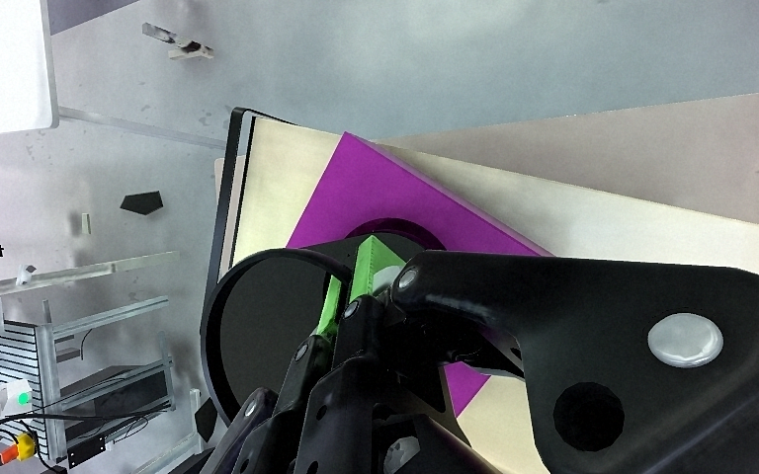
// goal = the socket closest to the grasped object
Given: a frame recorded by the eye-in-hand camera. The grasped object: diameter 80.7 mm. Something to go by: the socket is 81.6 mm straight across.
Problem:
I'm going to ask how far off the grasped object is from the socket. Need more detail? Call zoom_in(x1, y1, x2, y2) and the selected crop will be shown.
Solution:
zoom_in(280, 120, 550, 390)
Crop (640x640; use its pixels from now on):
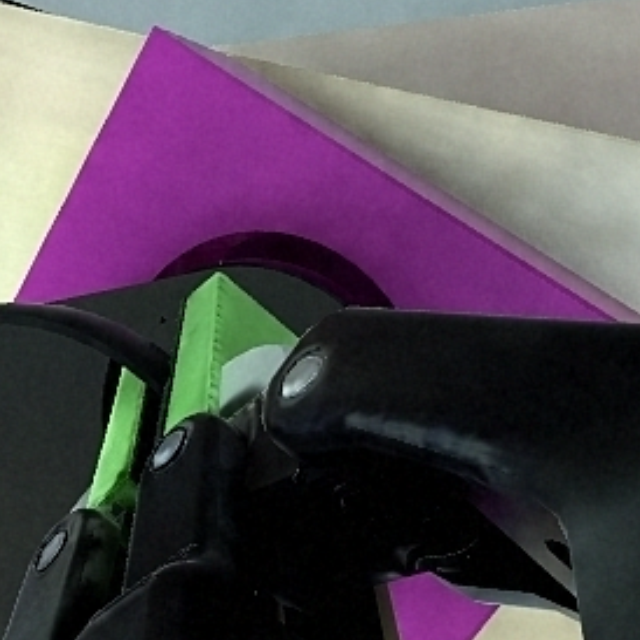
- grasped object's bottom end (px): (258, 420)
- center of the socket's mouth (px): (260, 395)
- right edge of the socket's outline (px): (425, 410)
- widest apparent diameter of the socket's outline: 331 px
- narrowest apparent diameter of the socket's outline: 298 px
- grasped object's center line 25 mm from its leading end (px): (218, 447)
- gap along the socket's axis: 1.1 mm
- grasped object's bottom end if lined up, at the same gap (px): (258, 396)
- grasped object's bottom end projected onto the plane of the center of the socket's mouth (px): (259, 419)
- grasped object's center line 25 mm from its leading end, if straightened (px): (217, 447)
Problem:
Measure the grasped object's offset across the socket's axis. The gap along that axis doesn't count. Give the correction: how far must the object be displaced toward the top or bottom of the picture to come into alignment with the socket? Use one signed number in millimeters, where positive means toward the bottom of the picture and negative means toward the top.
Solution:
-6.2 mm
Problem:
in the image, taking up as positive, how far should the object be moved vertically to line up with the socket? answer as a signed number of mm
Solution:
+6.2 mm
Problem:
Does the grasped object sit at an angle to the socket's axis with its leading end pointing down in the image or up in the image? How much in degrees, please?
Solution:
0 degrees
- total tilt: 0 degrees
